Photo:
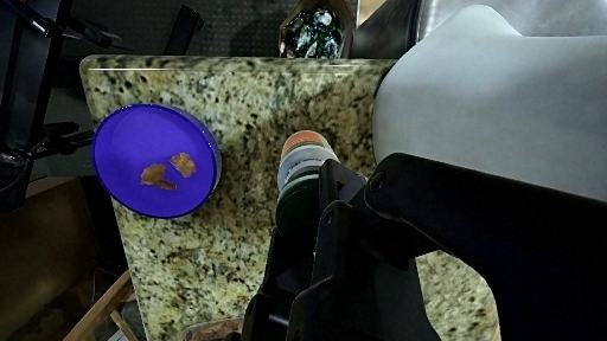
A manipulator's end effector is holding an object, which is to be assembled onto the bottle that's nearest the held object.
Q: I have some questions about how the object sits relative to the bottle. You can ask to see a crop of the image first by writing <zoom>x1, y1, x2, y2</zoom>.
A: <zoom>230, 110, 390, 270</zoom>
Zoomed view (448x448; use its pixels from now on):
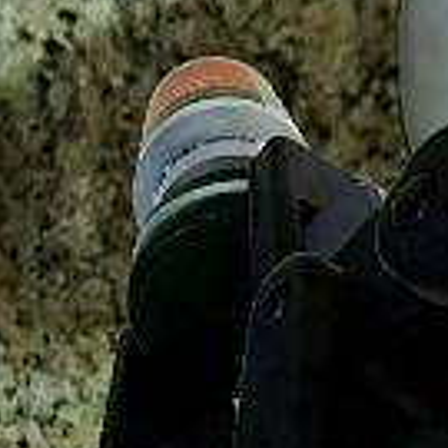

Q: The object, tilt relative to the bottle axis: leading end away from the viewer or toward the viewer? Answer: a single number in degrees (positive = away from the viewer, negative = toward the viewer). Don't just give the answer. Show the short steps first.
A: If it were straight, the object would be seen about 27° from end-on
It's seen about 37° from end-on
Its back end leans 37 - 27 = 10° away from the viewer, so its leading end points toward the viewer
Final answer: -10

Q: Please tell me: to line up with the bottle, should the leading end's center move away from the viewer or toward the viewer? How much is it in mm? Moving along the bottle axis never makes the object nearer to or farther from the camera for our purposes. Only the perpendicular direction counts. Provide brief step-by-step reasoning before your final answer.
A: Leading end at (245, 263), bottle at (233, 230)
Gap along the axis ≈ 39.0 mm
Pushed straight on, it lands at (230, 188)
Its miss has a component of 41.3 px toward the viewer
Scale that way ≈ 3.95 px/mm
Offset = 41.3 / 3.95 = 10.5 mm
Final answer: Away, 10.5 mm

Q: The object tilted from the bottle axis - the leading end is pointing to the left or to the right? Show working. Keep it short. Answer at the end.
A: Leading end at (245, 263)
10 mm back along its center line: (245, 299)
If it were straight, that would be at (250, 290)
The difference has a component of 6.6 px to the left
At about 6.05 px/mm, that's 6.6 / 6.05 = 1.1 mm
Its back end leans asin(1.1 / 10) = 6° that way, so its leading end points to the right
Final answer: Right

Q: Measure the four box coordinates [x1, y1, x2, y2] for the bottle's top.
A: [154, 155, 311, 299]

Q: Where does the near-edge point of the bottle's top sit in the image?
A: (218, 155)

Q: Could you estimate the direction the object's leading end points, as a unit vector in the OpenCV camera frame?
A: [0.04, -0.48, 0.87]

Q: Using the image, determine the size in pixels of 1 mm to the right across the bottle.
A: 4.2
